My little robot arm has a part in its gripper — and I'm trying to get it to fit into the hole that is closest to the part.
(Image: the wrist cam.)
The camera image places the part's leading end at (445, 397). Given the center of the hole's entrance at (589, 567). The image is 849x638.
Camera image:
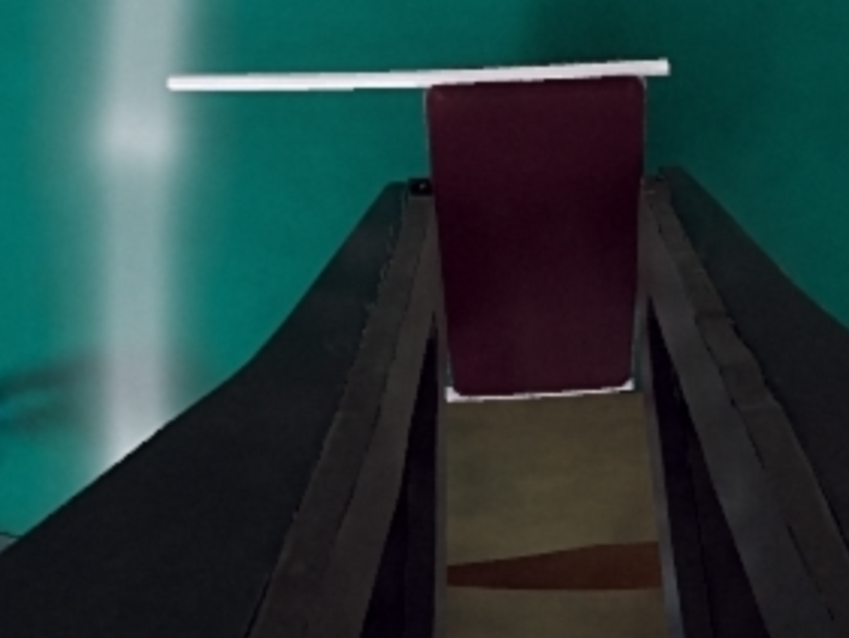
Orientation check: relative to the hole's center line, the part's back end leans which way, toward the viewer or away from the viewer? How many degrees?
0°
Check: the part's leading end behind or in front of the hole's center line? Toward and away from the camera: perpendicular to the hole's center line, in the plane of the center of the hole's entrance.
Behind
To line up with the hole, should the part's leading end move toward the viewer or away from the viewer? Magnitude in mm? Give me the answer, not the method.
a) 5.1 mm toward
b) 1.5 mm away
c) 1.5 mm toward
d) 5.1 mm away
a
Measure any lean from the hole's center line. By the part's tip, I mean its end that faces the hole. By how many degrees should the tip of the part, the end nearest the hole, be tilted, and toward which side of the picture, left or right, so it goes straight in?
4° to the left
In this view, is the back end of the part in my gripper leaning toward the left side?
Yes
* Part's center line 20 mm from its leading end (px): (432, 267)
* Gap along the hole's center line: 27.5 mm
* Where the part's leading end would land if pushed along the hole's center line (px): (448, 533)
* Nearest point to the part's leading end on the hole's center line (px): (606, 434)
